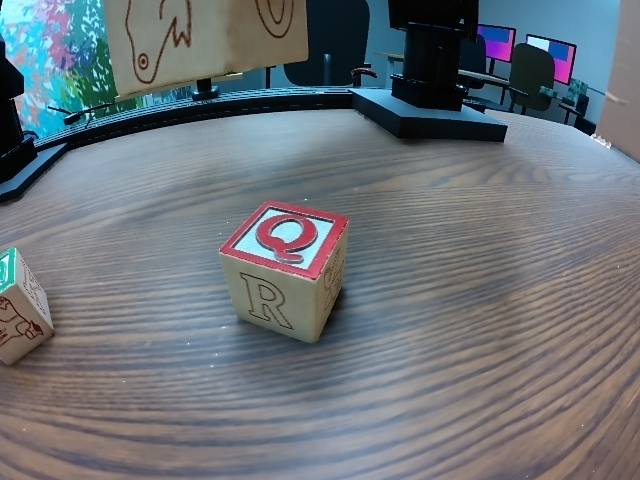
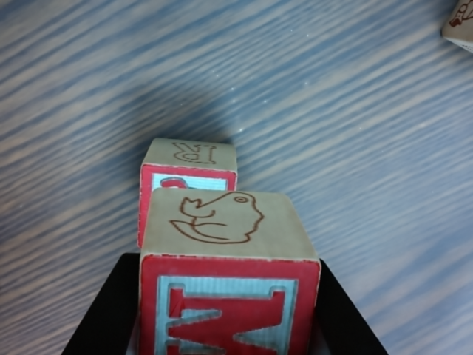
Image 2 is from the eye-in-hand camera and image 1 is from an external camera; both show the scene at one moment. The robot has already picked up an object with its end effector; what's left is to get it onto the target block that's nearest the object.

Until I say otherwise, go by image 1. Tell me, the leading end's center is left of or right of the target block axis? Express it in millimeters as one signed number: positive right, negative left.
-14
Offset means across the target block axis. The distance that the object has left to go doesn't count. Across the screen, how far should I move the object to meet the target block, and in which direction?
14 mm to the right
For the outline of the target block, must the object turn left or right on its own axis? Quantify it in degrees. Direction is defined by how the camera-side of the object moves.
Left, 1°
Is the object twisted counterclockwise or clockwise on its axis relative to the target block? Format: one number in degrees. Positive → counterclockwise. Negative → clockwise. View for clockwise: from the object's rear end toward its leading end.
1
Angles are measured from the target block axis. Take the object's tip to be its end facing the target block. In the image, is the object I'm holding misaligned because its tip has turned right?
Yes
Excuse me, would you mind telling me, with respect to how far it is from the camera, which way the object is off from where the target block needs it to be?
Too near the camera
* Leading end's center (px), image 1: [215, 72]
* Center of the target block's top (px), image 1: [286, 232]
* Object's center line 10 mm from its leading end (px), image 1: [210, 26]
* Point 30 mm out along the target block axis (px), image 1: [282, 132]
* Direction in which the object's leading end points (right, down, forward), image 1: [0.04, 0.80, 0.60]
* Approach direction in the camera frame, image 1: [-0.02, 0.78, 0.62]
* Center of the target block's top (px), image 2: [186, 211]
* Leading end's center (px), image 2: [216, 251]
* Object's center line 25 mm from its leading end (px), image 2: [224, 317]
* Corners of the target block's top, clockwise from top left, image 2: [140, 162], [238, 171], [229, 257], [136, 250]
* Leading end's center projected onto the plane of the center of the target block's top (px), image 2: [217, 180]
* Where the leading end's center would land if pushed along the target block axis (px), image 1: [239, 248]
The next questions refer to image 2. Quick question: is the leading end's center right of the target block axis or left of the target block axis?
Right
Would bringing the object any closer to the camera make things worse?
Yes
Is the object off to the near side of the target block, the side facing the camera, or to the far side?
near
